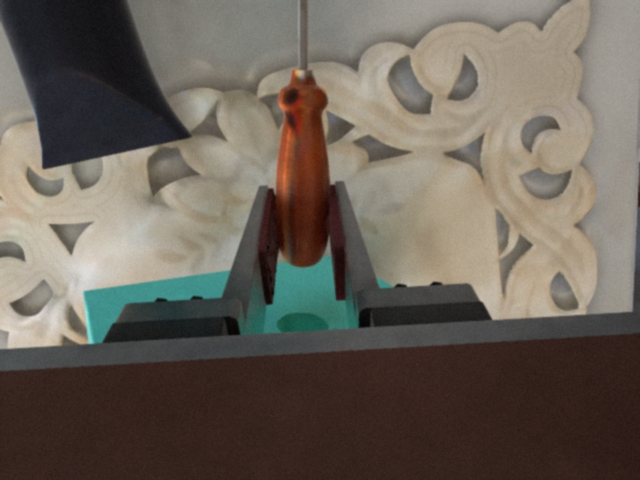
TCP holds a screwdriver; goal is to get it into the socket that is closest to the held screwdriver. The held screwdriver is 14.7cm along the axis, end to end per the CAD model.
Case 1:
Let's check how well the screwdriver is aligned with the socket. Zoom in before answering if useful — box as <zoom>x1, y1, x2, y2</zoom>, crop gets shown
<zoom>100, 60, 420, 380</zoom>
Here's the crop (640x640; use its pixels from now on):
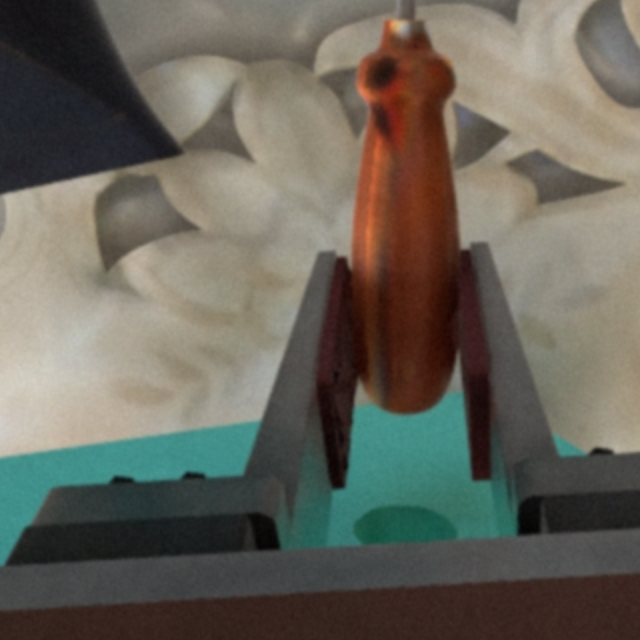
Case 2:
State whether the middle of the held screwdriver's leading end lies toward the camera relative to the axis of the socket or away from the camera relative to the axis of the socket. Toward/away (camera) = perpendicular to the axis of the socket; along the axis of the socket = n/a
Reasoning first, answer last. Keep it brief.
Leading end at x=405, y=406, socket at x=405, y=530
Gap along the axis ≈ 28.9 mm
Pushed straight in, it lands at x=395, y=536
Its miss has a component of 6.3 px toward the camera
Scale that way ≈ 2.5 px/mm
Offset = 6.3 / 2.5 = 2.5 mm
Final answer: Toward
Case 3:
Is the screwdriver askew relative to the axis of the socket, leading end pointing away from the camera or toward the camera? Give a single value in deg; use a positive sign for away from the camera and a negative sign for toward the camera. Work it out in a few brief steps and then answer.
If it were straight, the screwdriver would be seen about 68° from end-on
It's seen about 63° from end-on
Its tail end leans 68 - 63 = 5° toward the camera, so its leading end points away from the camera
Final answer: 5
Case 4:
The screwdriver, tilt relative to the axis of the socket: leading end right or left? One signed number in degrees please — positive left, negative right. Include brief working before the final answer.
Leading end at x=405, y=406
50 mm back along its center line: x=406, y=145
If it were straight, that would be at x=427, y=143
The difference has a component of 20.7 px left
At about 5.76 px/mm, that's 20.7 / 5.76 = 3.6 mm
Its tail end leans asin(3.6 / 50) = 4° that way, so its leading end points right
Final answer: -4
